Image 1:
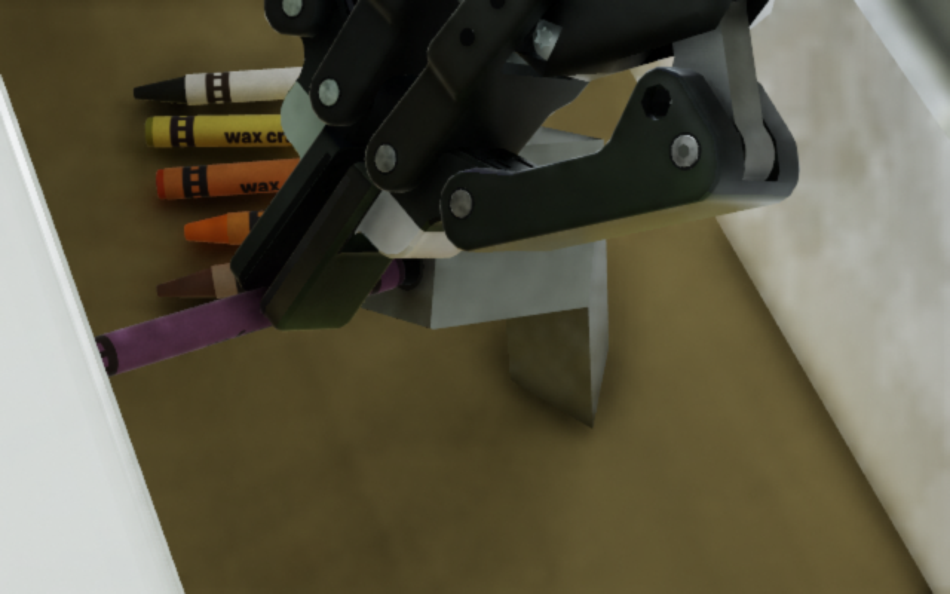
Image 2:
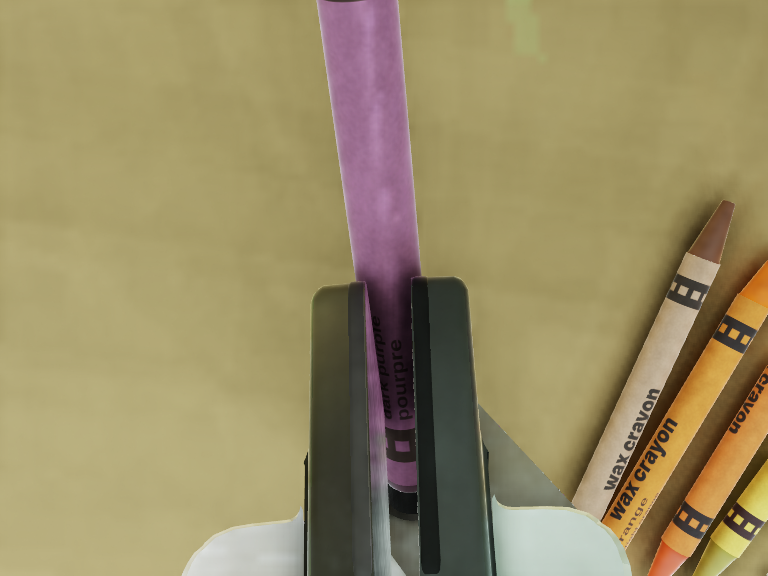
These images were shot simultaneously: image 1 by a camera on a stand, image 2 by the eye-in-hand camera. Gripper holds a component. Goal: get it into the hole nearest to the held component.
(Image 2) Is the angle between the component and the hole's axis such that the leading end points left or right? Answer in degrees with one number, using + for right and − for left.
1

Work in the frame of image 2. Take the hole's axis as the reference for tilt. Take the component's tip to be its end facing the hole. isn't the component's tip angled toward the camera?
yes

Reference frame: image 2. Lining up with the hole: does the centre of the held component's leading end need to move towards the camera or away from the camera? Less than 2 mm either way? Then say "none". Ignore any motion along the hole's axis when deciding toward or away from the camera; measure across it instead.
none
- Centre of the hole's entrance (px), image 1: (405, 264)
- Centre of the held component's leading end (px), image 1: (394, 267)
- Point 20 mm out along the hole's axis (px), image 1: (331, 273)
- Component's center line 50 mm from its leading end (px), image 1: (187, 330)
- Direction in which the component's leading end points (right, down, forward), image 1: [0.76, -0.24, 0.61]
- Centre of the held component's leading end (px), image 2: (410, 474)
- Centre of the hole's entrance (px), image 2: (413, 487)
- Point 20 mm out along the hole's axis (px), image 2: (406, 404)
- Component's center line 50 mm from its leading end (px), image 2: (375, 156)
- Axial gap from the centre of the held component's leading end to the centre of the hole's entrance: 2.8 mm
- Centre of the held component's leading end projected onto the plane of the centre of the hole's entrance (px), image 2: (411, 484)
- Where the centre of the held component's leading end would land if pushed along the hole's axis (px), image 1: (405, 266)

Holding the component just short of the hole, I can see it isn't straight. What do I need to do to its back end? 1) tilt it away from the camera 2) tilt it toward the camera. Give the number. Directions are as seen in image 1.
2
